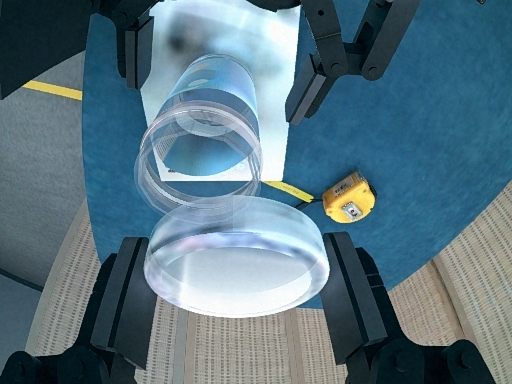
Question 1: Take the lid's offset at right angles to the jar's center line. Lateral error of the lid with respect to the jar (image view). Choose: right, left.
Right
